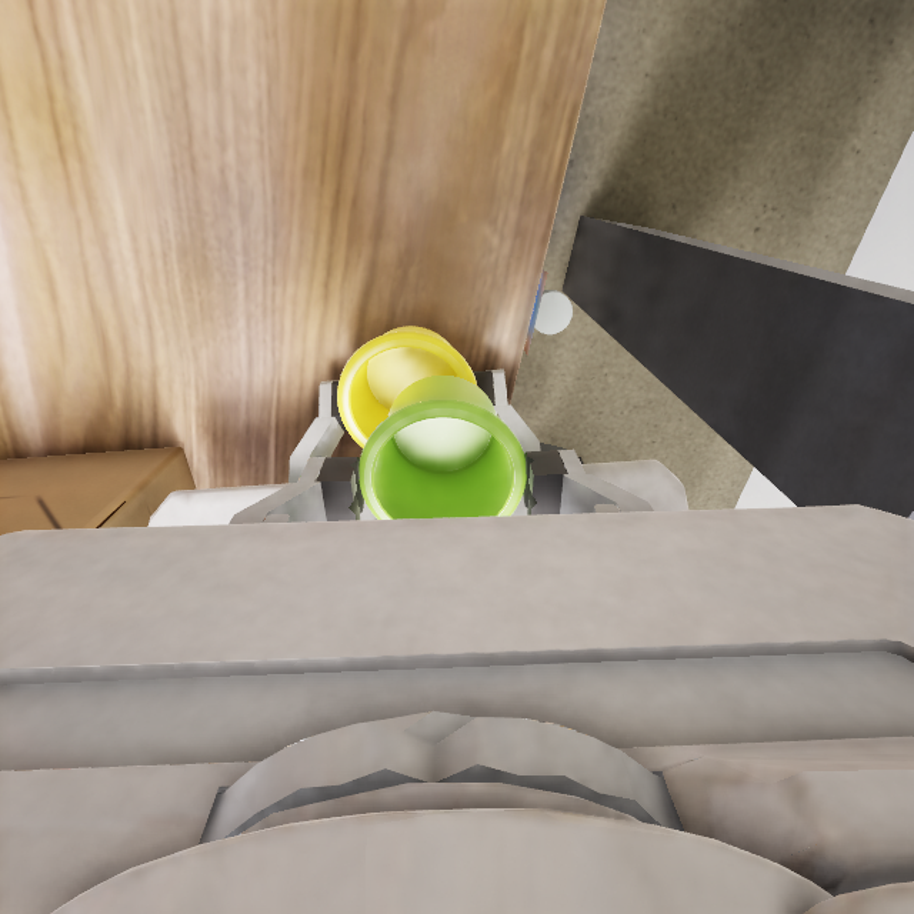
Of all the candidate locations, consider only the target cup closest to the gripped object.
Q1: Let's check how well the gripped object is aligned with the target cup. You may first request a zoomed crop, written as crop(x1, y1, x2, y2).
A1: crop(300, 300, 570, 570)
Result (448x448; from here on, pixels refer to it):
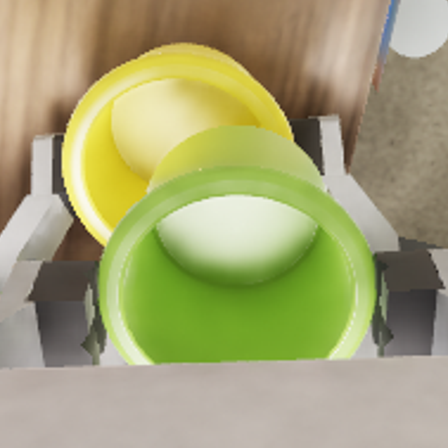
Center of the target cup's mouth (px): (179, 172)
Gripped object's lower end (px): (236, 210)
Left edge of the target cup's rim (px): (83, 166)
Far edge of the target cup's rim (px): (176, 257)
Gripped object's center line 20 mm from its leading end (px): (237, 254)
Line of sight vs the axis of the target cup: 22°
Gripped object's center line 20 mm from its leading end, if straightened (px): (237, 252)
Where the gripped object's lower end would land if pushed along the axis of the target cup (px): (236, 179)
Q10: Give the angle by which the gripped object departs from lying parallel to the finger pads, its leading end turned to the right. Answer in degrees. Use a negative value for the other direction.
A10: 0
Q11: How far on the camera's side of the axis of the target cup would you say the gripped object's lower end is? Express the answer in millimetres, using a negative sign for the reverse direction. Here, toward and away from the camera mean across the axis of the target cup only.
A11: -0.8
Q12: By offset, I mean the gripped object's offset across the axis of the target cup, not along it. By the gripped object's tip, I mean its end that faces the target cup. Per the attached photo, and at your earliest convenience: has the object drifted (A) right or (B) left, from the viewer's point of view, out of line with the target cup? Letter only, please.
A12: A
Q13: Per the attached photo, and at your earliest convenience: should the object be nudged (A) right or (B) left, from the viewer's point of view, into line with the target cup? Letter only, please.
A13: B
